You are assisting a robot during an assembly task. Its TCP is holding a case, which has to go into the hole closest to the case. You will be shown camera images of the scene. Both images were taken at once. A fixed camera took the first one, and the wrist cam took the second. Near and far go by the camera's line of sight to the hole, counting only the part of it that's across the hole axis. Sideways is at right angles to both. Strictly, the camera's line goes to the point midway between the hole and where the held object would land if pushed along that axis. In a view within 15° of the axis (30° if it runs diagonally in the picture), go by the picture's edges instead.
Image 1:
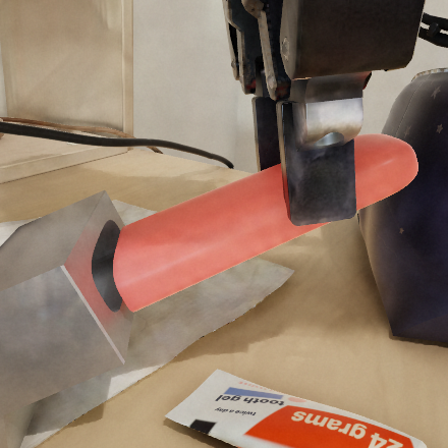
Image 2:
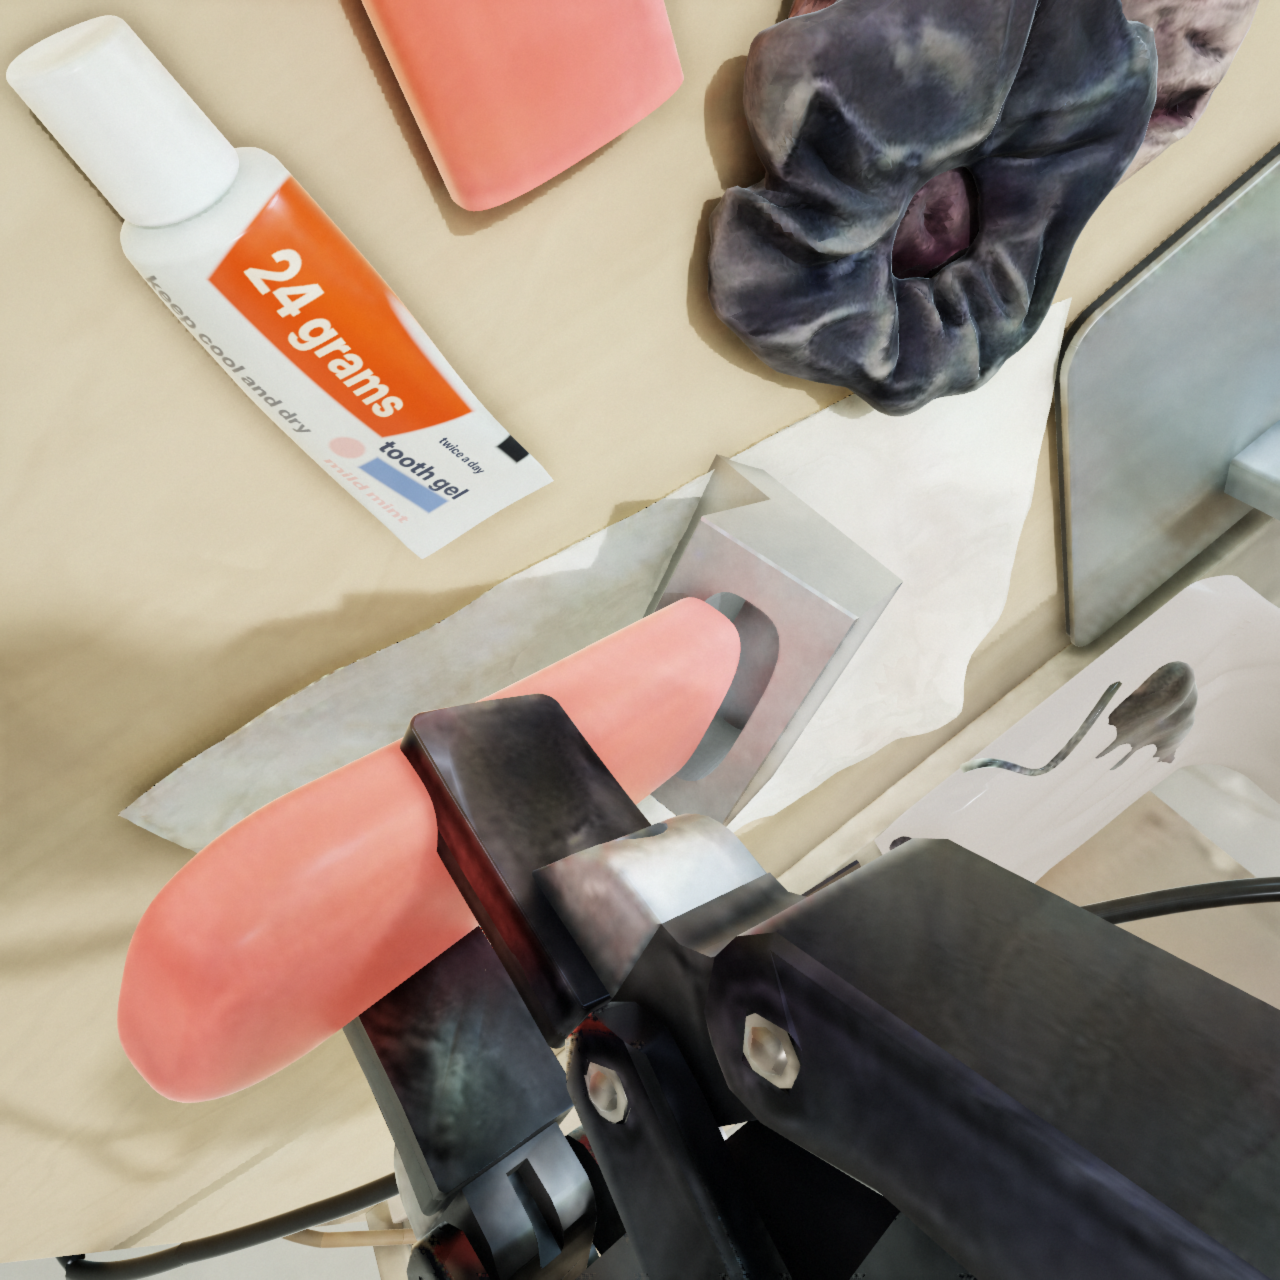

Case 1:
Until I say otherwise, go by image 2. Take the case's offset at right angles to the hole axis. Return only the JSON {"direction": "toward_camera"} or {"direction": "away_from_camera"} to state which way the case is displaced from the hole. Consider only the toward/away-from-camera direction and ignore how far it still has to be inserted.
{"direction": "away_from_camera"}
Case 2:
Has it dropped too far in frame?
No
